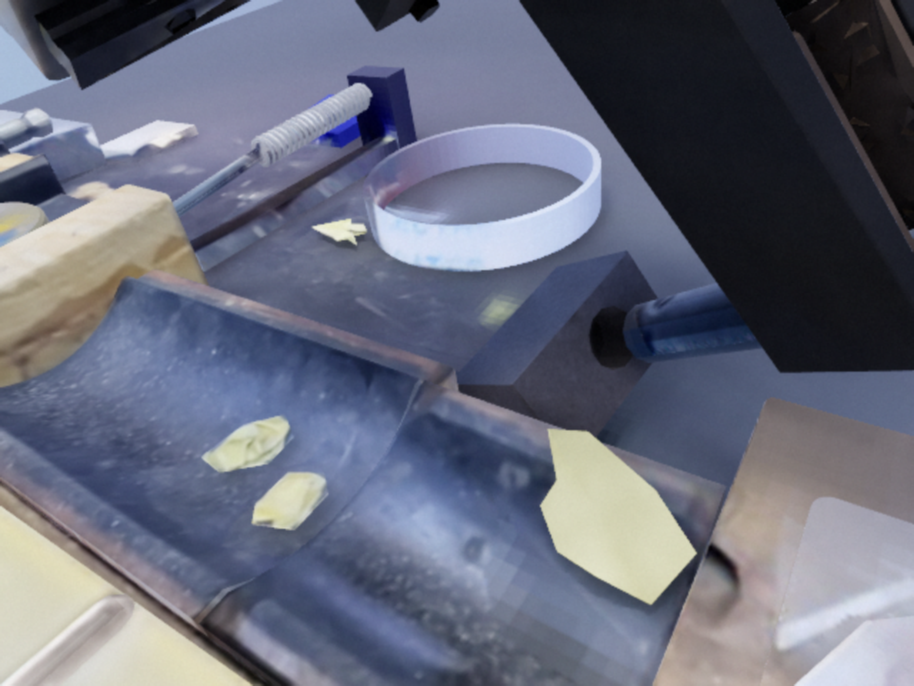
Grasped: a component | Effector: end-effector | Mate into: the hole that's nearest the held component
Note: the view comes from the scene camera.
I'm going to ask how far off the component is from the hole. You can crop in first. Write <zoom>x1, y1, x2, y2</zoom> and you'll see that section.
<zoom>550, 210, 780, 440</zoom>
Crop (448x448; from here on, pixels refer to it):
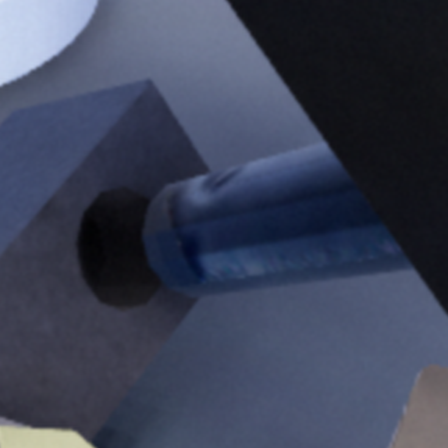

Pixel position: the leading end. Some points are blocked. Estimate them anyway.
(192, 238)

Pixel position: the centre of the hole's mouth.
(123, 248)

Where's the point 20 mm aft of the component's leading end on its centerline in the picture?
(310, 214)

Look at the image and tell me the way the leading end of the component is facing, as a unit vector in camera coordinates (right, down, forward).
[-0.34, 0.11, 0.93]

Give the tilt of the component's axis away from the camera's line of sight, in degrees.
37°

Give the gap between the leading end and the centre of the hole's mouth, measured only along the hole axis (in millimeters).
4.3 mm

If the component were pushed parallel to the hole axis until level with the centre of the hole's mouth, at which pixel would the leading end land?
(165, 240)

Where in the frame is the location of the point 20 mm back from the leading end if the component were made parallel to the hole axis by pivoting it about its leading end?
(336, 226)

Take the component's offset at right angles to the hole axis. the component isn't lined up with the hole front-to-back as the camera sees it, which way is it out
back, away from the camera

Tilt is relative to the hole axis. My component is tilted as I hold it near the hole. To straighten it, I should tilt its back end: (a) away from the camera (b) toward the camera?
a

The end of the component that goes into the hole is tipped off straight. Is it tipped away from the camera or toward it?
away

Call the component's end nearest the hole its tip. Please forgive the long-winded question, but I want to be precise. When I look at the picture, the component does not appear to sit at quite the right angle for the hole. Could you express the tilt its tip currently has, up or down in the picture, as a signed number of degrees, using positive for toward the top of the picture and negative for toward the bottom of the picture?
-4°

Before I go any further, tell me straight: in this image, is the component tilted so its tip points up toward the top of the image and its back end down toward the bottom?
No
